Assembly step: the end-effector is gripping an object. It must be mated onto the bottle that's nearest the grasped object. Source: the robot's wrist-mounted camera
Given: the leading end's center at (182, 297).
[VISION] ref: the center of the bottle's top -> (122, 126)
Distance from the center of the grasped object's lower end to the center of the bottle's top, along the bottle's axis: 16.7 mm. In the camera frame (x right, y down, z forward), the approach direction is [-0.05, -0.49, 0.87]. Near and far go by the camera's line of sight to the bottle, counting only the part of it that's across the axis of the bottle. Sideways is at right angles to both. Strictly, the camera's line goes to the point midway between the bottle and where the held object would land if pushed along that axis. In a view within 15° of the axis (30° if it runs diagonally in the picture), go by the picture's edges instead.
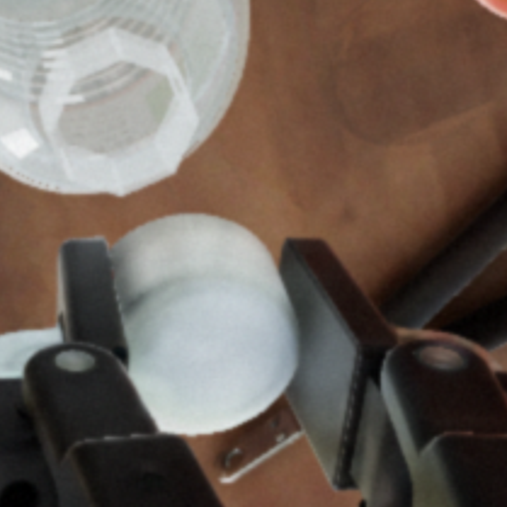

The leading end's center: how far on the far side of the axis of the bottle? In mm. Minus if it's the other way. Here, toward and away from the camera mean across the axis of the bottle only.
23.6

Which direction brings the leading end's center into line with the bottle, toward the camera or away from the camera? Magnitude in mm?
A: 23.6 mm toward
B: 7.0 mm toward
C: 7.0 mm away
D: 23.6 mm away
A
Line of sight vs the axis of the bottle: 23 degrees
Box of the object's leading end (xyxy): [86, 212, 278, 375]
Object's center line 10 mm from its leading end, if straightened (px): (195, 331)

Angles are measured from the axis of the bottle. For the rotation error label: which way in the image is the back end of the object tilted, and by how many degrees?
Left, 3°

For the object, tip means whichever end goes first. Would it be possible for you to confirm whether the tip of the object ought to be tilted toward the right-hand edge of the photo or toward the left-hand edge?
It ought to be tilted toward the left-hand edge.
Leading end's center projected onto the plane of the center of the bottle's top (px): (163, 248)
